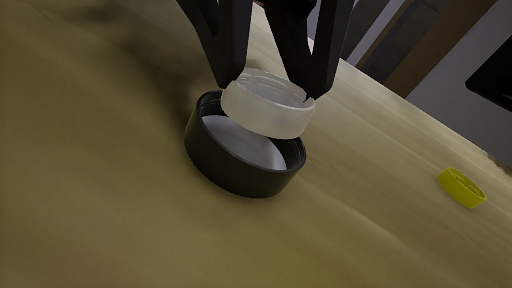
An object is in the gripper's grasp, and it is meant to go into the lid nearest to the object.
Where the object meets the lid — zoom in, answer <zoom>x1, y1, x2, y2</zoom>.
<zoom>170, 20, 370, 220</zoom>
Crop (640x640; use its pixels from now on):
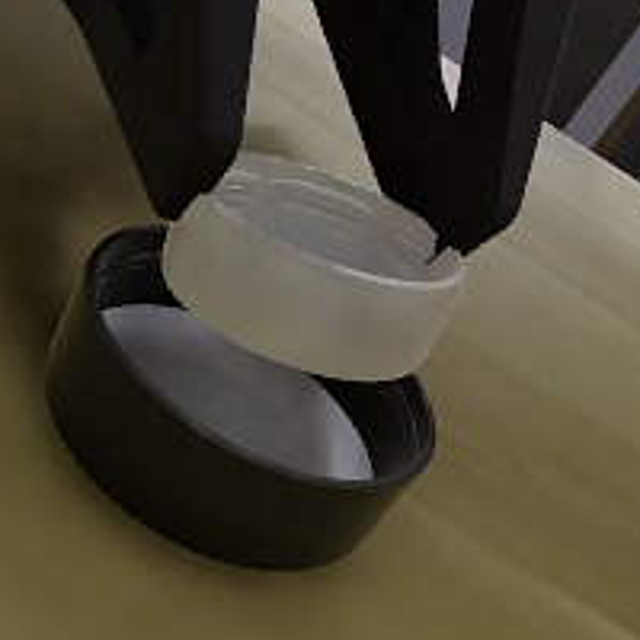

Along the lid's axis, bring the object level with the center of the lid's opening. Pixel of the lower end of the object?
(273, 340)

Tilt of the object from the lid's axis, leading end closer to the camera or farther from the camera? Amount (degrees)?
closer, 2°

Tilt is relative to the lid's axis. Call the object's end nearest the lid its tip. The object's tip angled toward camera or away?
toward

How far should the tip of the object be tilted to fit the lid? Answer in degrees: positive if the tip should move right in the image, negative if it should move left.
-9°

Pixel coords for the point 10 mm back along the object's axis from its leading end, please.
(327, 221)

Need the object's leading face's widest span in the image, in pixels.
282 px

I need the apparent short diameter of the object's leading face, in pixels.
111 px

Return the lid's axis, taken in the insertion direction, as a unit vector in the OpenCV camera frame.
[-0.47, 0.72, 0.52]

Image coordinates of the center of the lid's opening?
(272, 341)

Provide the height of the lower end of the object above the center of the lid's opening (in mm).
4.9 mm

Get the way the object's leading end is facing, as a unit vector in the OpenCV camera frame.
[-0.33, 0.81, 0.49]

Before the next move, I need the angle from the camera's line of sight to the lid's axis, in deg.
62°
